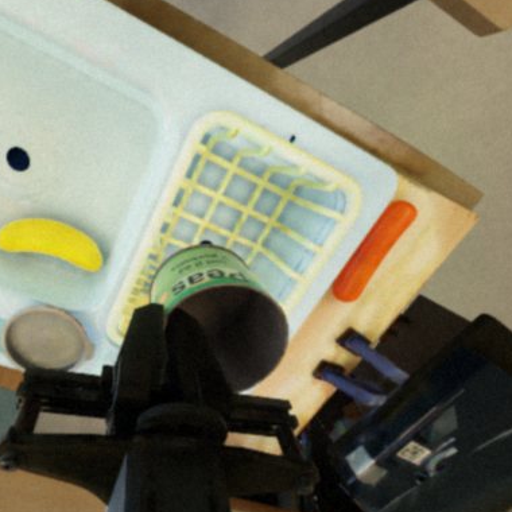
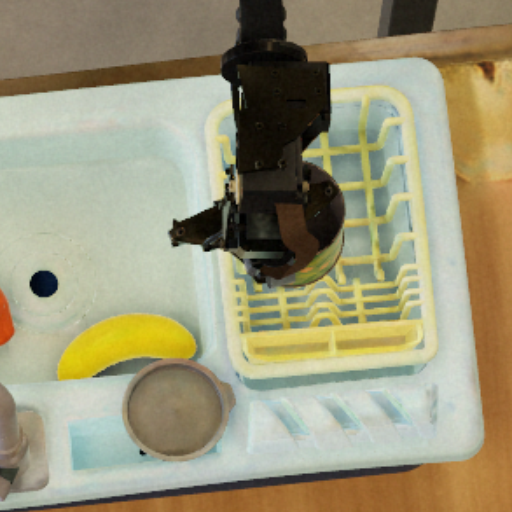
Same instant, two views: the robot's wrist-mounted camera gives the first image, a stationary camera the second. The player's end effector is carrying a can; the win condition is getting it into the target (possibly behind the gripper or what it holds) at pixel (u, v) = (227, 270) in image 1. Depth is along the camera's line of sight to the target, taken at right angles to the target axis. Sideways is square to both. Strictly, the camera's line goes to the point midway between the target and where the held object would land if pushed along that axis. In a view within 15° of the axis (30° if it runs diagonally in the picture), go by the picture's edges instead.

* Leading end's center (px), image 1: (201, 294)
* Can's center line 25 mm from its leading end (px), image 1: (209, 314)
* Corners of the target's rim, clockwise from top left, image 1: (211, 114), (361, 196), (238, 378), (110, 335)
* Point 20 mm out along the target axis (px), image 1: (234, 281)
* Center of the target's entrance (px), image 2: (321, 228)
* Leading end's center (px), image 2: (290, 236)
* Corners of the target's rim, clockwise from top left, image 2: (214, 110), (399, 93), (429, 349), (241, 366)
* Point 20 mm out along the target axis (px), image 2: (322, 219)
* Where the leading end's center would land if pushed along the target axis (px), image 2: (288, 251)
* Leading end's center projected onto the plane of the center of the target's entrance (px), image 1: (193, 274)
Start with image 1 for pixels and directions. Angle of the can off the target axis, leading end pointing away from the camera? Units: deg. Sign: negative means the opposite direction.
1
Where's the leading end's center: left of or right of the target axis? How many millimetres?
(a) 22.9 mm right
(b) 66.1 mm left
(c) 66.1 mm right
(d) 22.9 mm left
d
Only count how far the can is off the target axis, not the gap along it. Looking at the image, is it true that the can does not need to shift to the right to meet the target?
No
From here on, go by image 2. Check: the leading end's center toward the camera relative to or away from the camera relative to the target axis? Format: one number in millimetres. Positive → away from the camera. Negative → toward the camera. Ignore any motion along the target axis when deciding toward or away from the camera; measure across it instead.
-17.1
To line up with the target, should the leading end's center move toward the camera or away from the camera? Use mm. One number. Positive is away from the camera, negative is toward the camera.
17.1
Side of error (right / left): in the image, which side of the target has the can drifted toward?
Left
